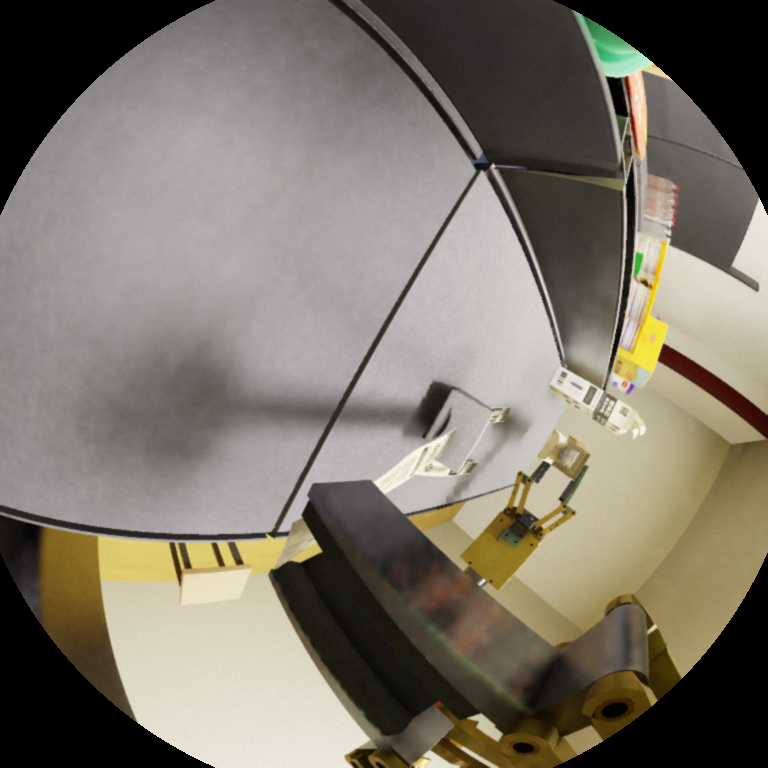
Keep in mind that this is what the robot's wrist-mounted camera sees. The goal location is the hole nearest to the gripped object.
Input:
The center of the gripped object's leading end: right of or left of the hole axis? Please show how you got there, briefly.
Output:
Leading end at [450, 441], hole at [444, 424]
Gap along the axis ≈ 7.9 mm
Pushed straight in, it lands at [451, 439]
Its miss has a component of 7.6 px right
Scale that way ≈ 1.18 px/mm
Offset = 7.6 / 1.18 = 6.4 mm
Answer: right
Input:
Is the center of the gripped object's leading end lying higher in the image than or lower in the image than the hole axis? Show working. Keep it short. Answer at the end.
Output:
Leading end at [450, 441], hole at [444, 424]
Gap along the axis ≈ 7.9 mm
Pushed straight in, it lands at [451, 439]
Its miss has a component of 15.1 px down in the image
Scale that way ≈ 1.19 px/mm
Offset = 15.1 / 1.19 = 12.7 mm
Answer: lower
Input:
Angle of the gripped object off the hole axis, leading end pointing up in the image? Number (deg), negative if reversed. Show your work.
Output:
Leading end at [450, 441]
50 mm back along its center line: [429, 456]
If it were straight, that would be at [437, 452]
The difference has a component of 4.3 px down in the image
At about 1.52 px/mm, that's 4.3 / 1.52 = 2.8 mm
Its back end leans asin(2.8 / 50) = 3° that way, so its leading end points up in the image
Answer: 3
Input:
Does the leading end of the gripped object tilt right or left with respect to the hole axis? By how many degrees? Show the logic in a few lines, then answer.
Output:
Leading end at [450, 441]
50 mm back along its center line: [429, 456]
If it were straight, that would be at [437, 452]
The difference has a component of 8.0 px left
At about 1.52 px/mm, that's 8.0 / 1.52 = 5.3 mm
Its back end leans asin(5.3 / 50) = 6° that way, so its leading end points right
Answer: right, 6°
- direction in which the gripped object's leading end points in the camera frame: [0.47, -0.01, 0.88]
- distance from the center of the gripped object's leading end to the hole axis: 14.2 mm
